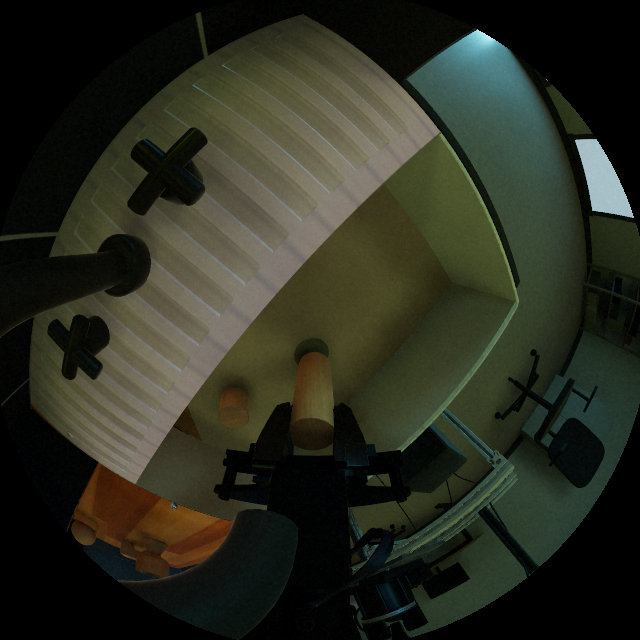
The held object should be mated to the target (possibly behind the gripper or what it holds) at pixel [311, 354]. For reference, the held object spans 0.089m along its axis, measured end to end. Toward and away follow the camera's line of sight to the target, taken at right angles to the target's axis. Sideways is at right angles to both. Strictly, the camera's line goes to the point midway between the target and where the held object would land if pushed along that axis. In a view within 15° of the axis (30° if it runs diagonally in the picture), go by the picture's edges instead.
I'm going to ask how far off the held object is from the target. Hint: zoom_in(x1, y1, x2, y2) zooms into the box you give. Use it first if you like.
zoom_in(270, 300, 410, 440)
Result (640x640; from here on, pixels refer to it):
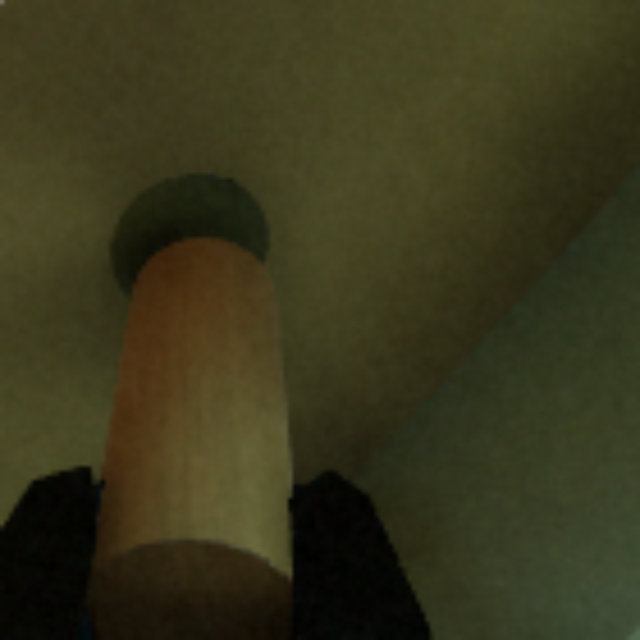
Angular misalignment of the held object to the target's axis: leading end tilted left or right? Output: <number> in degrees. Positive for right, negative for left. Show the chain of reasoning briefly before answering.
Leading end at (204, 301)
50 mm back along its center line: (198, 448)
If it were straight, that would be at (278, 448)
The difference has a component of 70.9 px left
At about 6.19 px/mm, that's 70.9 / 6.19 = 11.5 mm
Its rear end leans asin(11.5 / 50) = 13° that way, so its leading end points right
So: 13
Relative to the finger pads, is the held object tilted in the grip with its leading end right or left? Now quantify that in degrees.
0°
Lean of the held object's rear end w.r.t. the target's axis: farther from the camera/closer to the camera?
Closer
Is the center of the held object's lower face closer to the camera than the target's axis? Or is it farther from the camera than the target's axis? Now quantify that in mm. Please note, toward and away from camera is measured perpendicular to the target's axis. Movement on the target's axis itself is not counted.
6.0 mm farther
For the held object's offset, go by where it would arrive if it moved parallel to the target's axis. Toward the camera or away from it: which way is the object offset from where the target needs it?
Away
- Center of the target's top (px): (191, 249)
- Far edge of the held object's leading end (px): (231, 358)
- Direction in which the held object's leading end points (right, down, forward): [0.00, -0.29, 0.96]
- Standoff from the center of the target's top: 10.8 mm
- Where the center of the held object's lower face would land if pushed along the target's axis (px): (191, 276)
